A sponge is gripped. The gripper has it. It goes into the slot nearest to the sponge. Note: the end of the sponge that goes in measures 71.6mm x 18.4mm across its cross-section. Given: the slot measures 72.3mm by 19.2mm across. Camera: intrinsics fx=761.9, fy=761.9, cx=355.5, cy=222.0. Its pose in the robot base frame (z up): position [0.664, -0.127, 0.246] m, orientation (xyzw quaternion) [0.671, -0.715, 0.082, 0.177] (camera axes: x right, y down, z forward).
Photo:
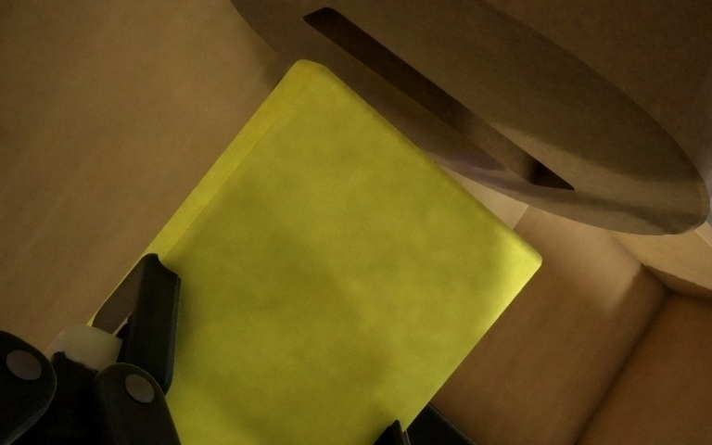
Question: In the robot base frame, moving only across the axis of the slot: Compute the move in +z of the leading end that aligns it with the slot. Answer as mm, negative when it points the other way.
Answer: -1.1

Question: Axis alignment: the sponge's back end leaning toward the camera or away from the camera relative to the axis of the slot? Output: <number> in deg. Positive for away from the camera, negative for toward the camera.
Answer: 7

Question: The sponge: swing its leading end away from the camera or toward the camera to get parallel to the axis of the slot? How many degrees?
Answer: Away, 7°

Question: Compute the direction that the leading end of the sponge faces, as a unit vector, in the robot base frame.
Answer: [0.75, -0.64, 0.17]

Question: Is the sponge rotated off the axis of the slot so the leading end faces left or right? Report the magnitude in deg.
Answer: Right, 10°

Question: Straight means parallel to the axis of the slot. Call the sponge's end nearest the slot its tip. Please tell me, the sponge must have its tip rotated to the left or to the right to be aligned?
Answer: To the left.

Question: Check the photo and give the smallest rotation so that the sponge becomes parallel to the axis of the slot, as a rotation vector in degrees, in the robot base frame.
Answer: [6, 8, 6]

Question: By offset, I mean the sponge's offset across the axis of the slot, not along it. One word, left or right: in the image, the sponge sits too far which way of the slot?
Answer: right

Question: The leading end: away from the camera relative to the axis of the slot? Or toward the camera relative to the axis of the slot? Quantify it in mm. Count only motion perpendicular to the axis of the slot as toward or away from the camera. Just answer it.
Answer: Away, 0.2 mm
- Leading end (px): x=429, y=160
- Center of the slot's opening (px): x=443, y=107
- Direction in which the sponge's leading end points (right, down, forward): [0.63, -0.78, -0.04]
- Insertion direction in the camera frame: [0.49, -0.87, 0.08]

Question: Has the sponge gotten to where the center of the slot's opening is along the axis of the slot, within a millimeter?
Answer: No
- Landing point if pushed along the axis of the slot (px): x=455, y=113
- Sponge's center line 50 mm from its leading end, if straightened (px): x=317, y=358
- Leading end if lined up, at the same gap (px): x=417, y=153
